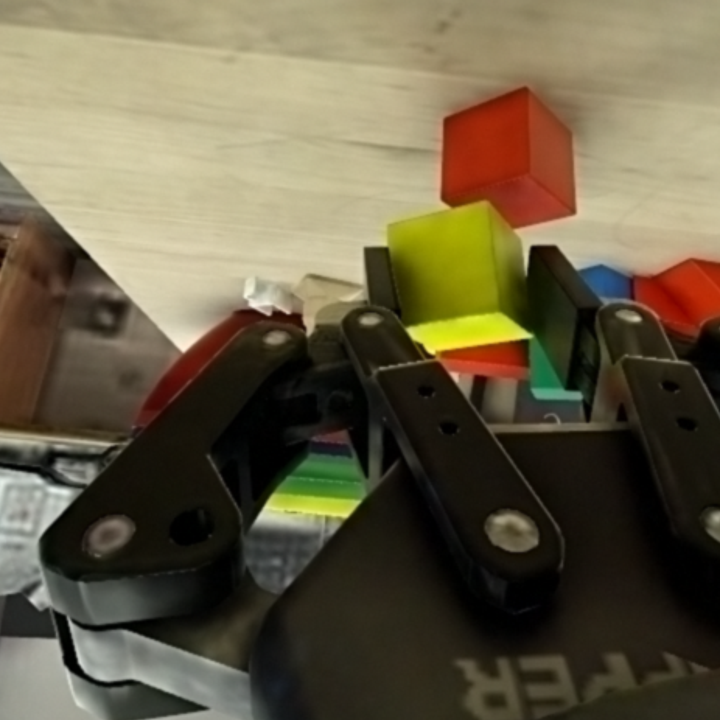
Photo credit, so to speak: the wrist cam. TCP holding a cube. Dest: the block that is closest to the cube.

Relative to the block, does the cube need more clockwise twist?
No.
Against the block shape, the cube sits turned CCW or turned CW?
CW
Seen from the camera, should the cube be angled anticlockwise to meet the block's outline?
Yes
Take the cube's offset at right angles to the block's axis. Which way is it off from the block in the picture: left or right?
Left
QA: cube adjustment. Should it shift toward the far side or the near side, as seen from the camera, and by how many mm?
Far side, 10.8 mm
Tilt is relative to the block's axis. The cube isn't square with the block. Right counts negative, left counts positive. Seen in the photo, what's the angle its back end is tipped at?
-6°
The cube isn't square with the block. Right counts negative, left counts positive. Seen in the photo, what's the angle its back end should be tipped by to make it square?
6°
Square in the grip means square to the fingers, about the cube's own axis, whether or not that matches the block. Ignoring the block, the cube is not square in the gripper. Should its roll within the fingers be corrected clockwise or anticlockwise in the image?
Clockwise
